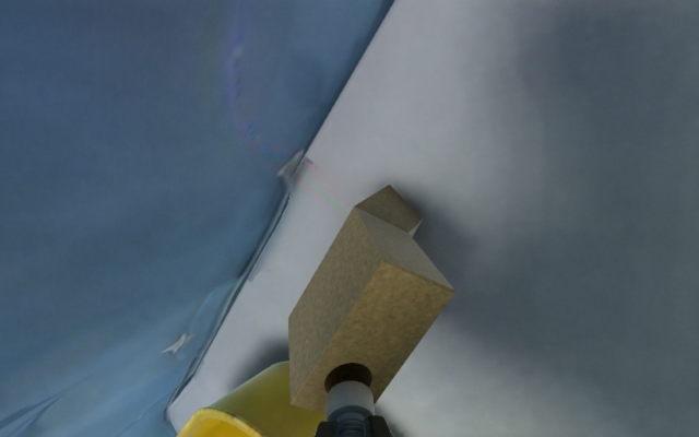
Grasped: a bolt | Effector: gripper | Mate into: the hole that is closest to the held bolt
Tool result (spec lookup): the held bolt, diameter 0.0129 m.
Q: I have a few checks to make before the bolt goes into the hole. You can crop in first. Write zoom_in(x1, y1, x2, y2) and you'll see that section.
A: zoom_in(300, 327, 410, 437)
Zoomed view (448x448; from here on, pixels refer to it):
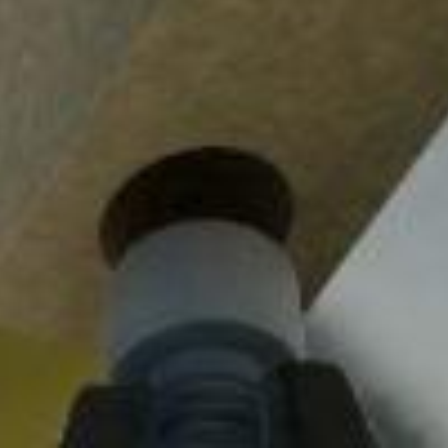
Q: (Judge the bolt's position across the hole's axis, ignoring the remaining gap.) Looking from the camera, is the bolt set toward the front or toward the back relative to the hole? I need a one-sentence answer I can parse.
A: It is set toward the back.
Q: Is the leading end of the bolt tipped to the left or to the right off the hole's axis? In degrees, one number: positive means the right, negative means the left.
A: 8
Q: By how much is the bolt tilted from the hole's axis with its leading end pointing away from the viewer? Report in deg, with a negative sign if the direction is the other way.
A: 0
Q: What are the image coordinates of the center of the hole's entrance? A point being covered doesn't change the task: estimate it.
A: (197, 223)
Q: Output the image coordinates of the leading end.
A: (202, 282)
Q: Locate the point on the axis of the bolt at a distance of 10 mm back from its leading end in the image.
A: (208, 419)
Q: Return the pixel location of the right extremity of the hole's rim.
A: (294, 197)
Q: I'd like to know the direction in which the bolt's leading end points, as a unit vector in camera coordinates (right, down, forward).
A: [-0.04, -0.39, 0.92]
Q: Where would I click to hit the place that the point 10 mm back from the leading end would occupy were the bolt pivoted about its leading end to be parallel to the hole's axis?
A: (231, 415)
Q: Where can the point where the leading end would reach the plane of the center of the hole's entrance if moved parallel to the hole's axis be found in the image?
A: (196, 255)
